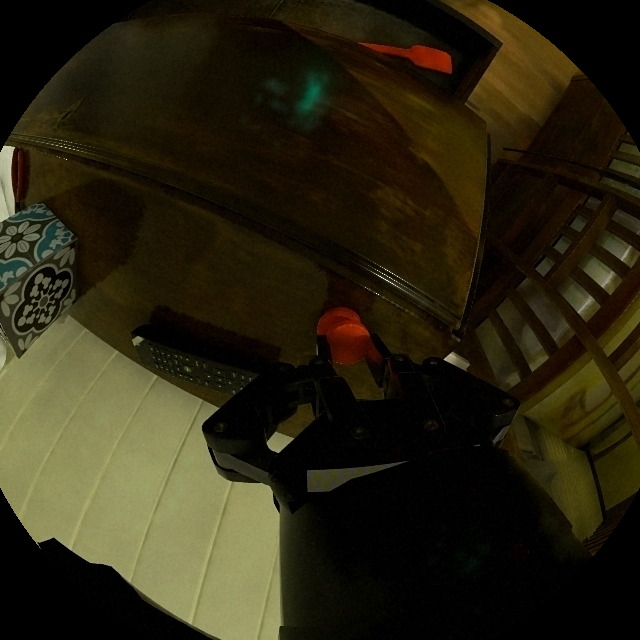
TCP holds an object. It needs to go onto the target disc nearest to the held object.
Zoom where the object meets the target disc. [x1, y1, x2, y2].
[280, 260, 400, 380]
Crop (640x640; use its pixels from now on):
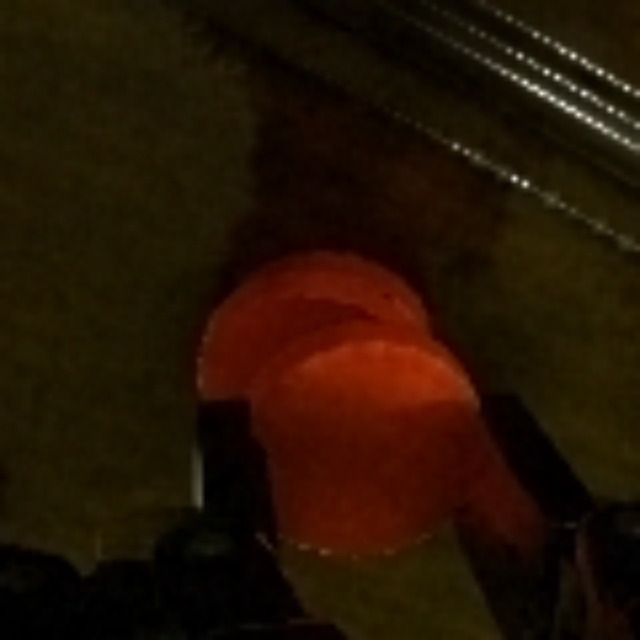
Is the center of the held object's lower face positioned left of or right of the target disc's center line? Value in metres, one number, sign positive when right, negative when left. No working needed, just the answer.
+0.007
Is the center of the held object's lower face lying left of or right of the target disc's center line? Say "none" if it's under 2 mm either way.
right
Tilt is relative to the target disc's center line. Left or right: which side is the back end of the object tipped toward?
Right
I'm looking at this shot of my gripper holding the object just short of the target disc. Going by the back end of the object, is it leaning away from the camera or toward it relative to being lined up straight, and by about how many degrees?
Toward the camera, 12°
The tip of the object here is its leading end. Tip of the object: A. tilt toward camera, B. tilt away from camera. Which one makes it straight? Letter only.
A
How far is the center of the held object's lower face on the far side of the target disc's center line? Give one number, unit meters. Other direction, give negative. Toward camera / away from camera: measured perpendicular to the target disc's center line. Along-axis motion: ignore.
-0.006
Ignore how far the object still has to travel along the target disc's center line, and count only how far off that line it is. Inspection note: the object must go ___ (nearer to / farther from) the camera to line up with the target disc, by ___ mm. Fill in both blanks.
Farther from, 6 mm
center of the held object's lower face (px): [357, 428]
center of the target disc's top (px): [308, 387]
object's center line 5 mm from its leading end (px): [363, 448]
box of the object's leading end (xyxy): [236, 318, 475, 528]
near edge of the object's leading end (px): [364, 318]
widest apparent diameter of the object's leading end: 242 px
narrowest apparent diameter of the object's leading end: 205 px
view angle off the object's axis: 32°
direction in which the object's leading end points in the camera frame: [-0.05, -0.43, 0.90]
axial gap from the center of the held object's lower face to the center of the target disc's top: 0.014 m
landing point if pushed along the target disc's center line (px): [362, 361]
